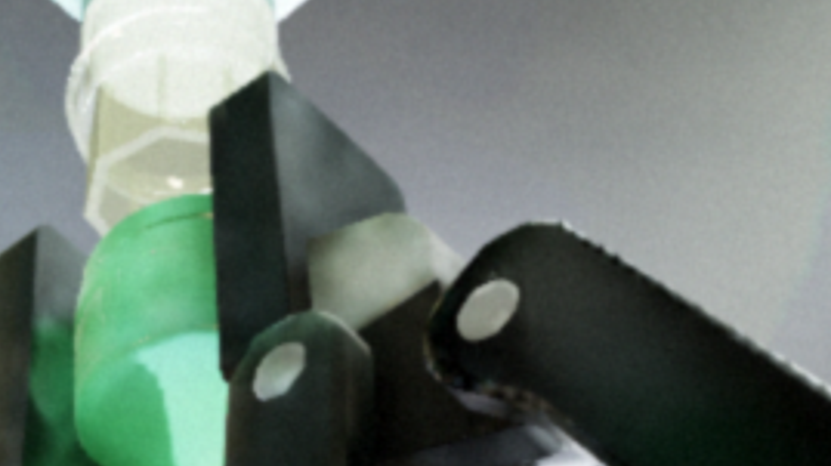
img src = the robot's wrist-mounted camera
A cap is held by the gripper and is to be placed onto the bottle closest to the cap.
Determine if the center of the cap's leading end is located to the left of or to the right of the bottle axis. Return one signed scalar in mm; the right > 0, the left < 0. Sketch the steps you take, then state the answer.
Leading end at (209, 291), bottle at (179, 202)
Gap along the axis ≈ 19.5 mm
Pushed straight on, it lands at (206, 169)
Its miss has a component of 27.6 px to the right
Scale that way ≈ 9.37 px/mm
Offset = 27.6 / 9.37 = 2.9 mm
=> +2.9
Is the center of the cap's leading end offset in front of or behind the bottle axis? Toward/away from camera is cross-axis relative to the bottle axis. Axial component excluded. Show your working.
Leading end at (209, 291), bottle at (179, 202)
Gap along the axis ≈ 19.5 mm
Pushed straight on, it lands at (206, 169)
Its miss has a component of 32.4 px toward the viewer
Scale that way ≈ 7.34 px/mm
Offset = 32.4 / 7.34 = 4.4 mm
=> In front
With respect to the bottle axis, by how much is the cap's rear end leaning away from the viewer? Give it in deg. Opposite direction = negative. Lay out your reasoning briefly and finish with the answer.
If it were straight, the cap would be seen about 42° from end-on
It's seen about 41° from end-on
Its rear end leans 42 - 41 = 1° toward the viewer, so its leading end points away from the viewer
=> -1
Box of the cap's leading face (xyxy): [82, 192, 337, 383]
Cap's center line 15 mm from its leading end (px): (212, 399)
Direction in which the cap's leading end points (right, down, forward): [0.00, -0.60, 0.80]
